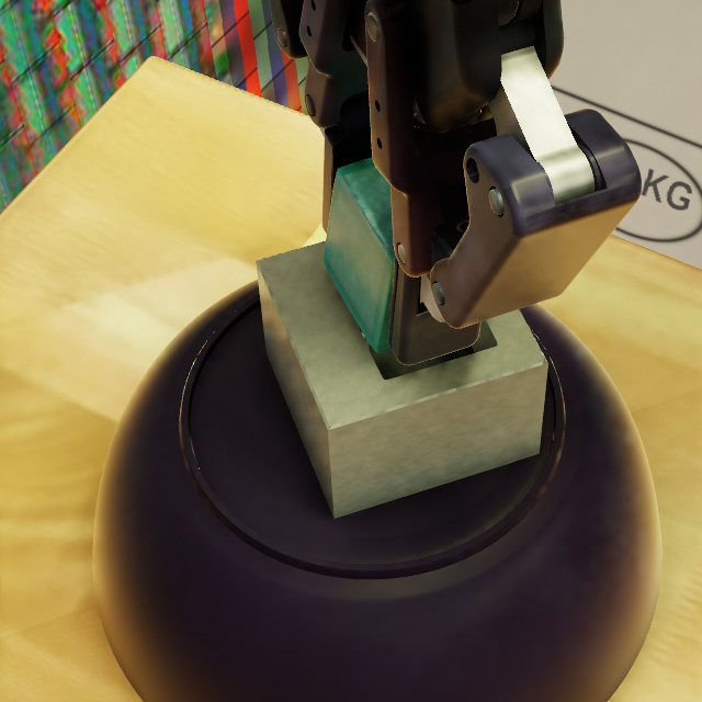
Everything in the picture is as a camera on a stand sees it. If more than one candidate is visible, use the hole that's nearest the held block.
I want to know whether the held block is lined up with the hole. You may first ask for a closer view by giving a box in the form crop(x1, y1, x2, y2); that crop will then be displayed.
crop(190, 180, 540, 530)
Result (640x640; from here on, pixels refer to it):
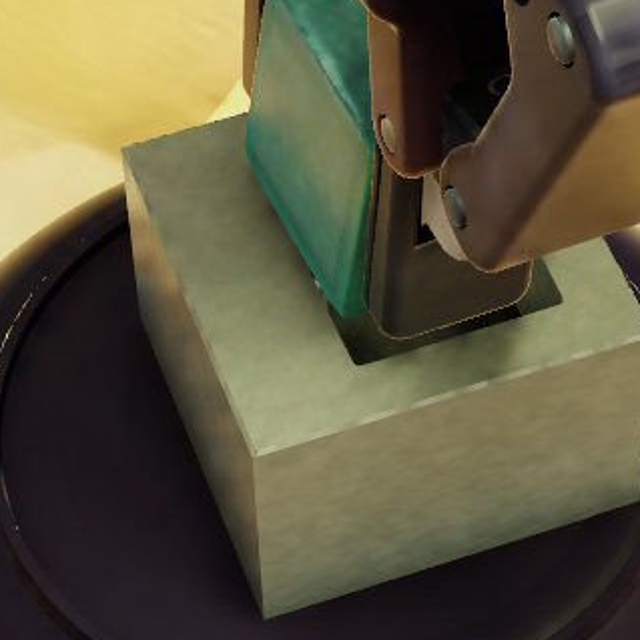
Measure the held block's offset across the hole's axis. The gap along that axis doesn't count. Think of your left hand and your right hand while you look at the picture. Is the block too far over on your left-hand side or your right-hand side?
It's too far over on the left-hand side.
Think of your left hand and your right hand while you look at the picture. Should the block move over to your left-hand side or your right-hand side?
It should move over to the right-hand side.
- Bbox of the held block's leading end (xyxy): [239, 109, 505, 323]
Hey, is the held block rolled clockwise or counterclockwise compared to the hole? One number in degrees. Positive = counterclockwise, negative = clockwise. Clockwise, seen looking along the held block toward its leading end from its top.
6
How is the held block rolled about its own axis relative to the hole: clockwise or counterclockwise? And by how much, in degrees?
6 degrees counterclockwise
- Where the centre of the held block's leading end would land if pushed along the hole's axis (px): (370, 231)
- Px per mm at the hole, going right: 7.2
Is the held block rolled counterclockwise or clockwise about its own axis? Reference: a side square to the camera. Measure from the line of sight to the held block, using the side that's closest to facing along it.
Counterclockwise
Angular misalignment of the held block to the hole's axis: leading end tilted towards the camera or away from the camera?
Towards
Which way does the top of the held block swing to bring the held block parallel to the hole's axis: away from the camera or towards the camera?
Towards
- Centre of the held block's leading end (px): (370, 213)
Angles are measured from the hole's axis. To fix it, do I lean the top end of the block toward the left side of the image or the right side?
Left side
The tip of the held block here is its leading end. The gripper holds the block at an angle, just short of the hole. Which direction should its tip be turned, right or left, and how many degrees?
Right, 6 degrees
